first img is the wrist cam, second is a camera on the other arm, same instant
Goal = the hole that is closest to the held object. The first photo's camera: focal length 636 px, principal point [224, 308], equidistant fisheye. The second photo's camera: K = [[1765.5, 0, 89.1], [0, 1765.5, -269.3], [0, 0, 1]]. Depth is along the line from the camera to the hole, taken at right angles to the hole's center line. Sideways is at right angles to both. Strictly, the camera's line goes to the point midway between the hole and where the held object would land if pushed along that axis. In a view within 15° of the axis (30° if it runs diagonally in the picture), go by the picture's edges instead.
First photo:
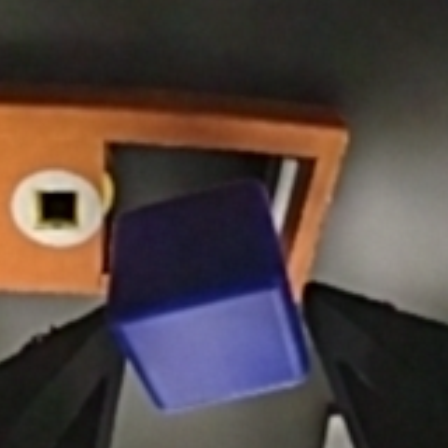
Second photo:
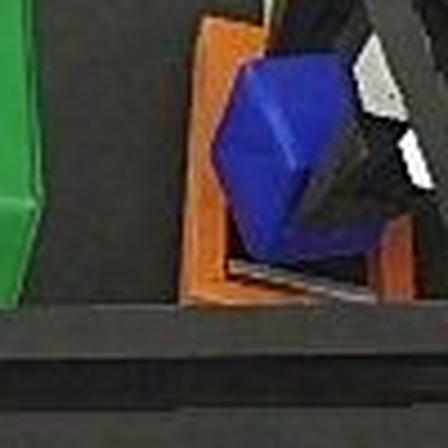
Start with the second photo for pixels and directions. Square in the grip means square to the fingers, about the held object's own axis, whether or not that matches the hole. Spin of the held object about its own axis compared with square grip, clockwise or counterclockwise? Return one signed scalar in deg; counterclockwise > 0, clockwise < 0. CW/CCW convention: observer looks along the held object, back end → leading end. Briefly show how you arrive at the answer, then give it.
Across its leading end, its midline runs from [228, 210] to [348, 198]
Square in the fingers, that would run from [225, 200] to [352, 208]
So it's rolled about 11° counterclockwise
Answer: +11
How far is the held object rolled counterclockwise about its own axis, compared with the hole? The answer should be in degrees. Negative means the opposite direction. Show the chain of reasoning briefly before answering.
Across its leading end, its midline runs from [228, 210] to [348, 198]
Matched to the hole, that would run from [224, 190] to [353, 219]
So it's rolled about 22° counterclockwise
Answer: +22
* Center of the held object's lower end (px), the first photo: [203, 245]
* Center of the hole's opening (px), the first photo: [202, 217]
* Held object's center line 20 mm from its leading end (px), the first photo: [208, 294]
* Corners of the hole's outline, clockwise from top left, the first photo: [104, 140], [316, 157], [282, 282], [100, 273]
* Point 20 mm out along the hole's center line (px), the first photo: [206, 264]
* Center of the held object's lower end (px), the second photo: [289, 204]
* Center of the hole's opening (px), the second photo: [304, 218]
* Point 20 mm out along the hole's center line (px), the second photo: [322, 171]
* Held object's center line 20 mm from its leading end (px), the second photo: [308, 156]
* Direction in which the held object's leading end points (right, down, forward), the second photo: [-0.21, 0.81, 0.55]
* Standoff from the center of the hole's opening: 5.2 mm
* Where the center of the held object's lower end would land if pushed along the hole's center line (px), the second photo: [284, 217]
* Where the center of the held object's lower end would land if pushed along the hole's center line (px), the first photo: [202, 234]
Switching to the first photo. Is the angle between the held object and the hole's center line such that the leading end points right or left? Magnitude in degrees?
0 degrees
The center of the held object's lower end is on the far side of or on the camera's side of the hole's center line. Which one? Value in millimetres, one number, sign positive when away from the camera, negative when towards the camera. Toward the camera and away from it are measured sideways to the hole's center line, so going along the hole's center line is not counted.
+5.8
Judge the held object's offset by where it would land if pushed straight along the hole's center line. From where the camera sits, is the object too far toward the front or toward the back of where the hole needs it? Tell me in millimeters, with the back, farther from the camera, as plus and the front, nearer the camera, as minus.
+5.8 mm
